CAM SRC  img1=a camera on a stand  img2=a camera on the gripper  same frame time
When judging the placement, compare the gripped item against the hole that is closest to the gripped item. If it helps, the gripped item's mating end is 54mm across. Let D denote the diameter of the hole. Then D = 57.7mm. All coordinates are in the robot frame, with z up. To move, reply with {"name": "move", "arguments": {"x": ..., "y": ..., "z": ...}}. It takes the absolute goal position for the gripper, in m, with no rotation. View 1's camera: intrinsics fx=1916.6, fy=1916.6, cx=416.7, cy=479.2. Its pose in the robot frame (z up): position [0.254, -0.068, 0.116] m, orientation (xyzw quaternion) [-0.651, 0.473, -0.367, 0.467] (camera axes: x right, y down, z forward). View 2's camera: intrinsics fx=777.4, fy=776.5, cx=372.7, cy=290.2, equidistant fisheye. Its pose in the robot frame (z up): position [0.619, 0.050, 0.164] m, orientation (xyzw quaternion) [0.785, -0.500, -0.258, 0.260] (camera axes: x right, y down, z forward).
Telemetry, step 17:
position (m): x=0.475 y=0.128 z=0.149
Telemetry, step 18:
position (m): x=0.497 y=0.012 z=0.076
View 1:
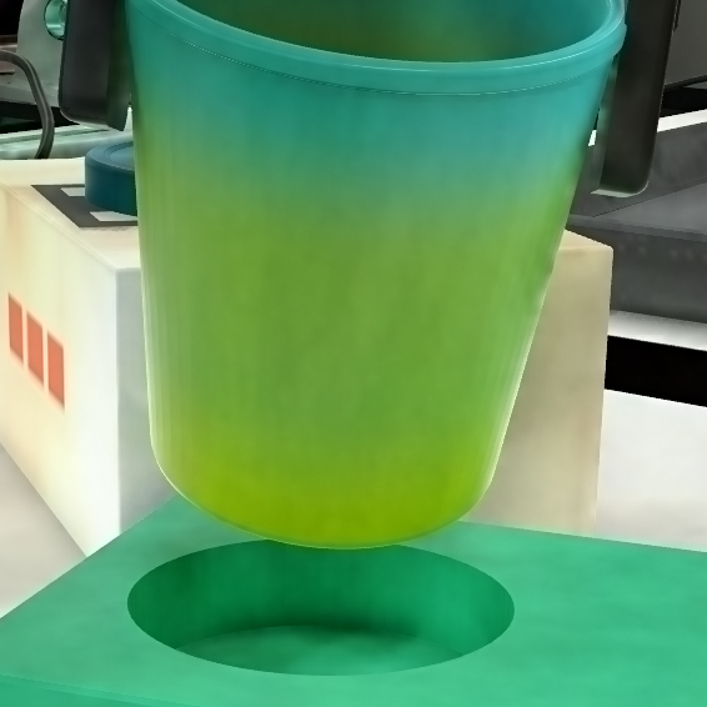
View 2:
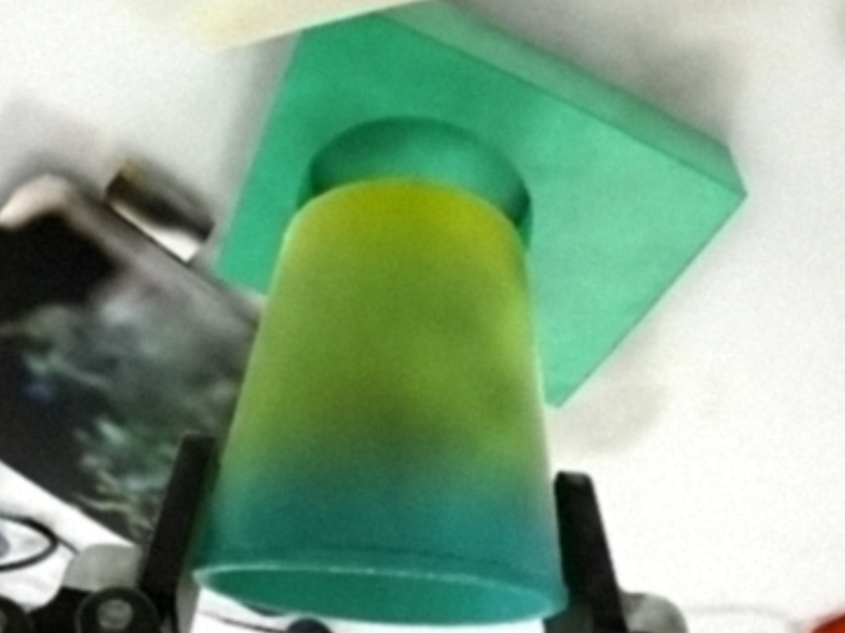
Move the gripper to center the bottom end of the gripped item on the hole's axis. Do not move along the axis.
{"name": "move", "arguments": {"x": 0.490, "y": 0.009, "z": 0.076}}
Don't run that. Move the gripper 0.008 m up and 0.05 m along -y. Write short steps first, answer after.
Now at x=0.497 y=0.012 z=0.076
Move by x=0.000 y=-0.050 z=0.008
x: 0.497 + 0.000 = 0.497
y: 0.012 - 0.050 = -0.038
z: 0.076 + 0.008 = 0.084
Answer: {"name": "move", "arguments": {"x": 0.497, "y": -0.038, "z": 0.084}}
